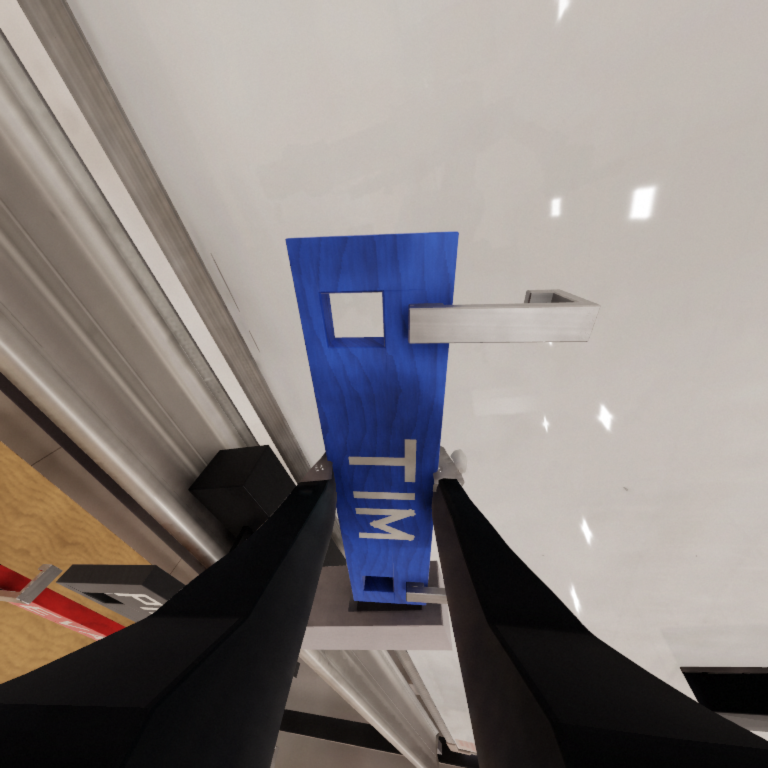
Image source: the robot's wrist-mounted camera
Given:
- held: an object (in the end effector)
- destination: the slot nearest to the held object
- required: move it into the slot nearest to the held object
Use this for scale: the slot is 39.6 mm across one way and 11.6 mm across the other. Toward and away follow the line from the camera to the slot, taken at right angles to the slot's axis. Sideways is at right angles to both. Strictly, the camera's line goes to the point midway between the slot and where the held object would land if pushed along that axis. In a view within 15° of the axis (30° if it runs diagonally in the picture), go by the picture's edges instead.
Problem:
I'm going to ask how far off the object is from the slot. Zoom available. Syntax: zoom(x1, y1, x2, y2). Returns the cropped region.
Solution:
zoom(200, 370, 510, 680)
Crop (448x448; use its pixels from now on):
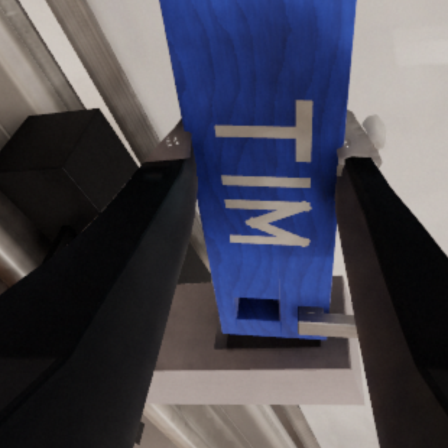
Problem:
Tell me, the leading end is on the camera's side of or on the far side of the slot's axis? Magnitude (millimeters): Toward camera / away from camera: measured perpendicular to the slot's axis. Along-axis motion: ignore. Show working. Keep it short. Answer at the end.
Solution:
Leading end at (274, 323), slot at (266, 328)
Gap along the axis ≈ 9.3 mm
Pushed straight in, it lands at (280, 334)
Its miss has a component of 13.9 px towards the camera
Scale that way ≈ 2.98 px/mm
Offset = 13.9 / 2.98 = 4.7 mm
Final answer: camera's side, 4.7 mm
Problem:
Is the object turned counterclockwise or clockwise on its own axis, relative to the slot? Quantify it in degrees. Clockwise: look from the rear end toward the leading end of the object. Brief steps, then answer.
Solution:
Across its leading end, its midline runs from (223, 320) to (326, 326)
Matched to the slot, that would run from (224, 320) to (326, 327)
So it's rolled about 0°
Final answer: 0°
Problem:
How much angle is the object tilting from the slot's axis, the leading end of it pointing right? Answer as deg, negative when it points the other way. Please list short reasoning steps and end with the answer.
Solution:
Leading end at (274, 323)
50 mm back along its center line: (270, 239)
If it were straight, that would be at (232, 248)
The difference has a component of 37.2 px right
At about 3.69 px/mm, that's 37.2 / 3.69 = 10.1 mm
Its rear end leans asin(10.1 / 50) = 12° that way, so its leading end points left
Final answer: -12
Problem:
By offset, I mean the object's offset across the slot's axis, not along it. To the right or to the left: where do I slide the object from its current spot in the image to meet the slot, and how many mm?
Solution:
To the left, 3.1 mm
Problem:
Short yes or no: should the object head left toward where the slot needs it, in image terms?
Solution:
Yes
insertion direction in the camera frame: [0.25, 0.82, 0.51]
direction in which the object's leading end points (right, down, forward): [0.04, 0.87, 0.49]
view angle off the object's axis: 23°
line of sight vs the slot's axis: 25°
